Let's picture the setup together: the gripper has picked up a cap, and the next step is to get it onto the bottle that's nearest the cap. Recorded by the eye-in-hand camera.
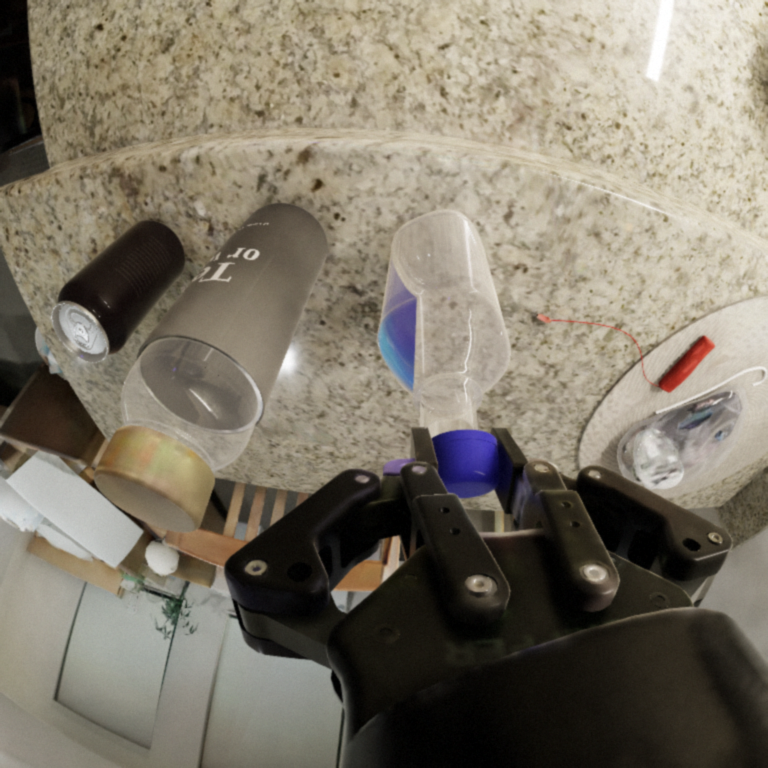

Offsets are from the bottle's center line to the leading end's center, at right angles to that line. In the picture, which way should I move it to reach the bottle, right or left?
left

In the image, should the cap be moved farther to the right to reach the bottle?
No

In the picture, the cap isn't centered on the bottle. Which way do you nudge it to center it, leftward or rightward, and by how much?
Leftward, 5.1 mm

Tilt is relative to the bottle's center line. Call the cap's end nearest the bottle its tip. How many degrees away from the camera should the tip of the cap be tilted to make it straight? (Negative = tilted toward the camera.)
12°

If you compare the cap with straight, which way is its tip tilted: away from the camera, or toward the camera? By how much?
Toward the camera, 12 degrees

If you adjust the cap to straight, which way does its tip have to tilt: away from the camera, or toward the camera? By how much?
Away from the camera, 12 degrees
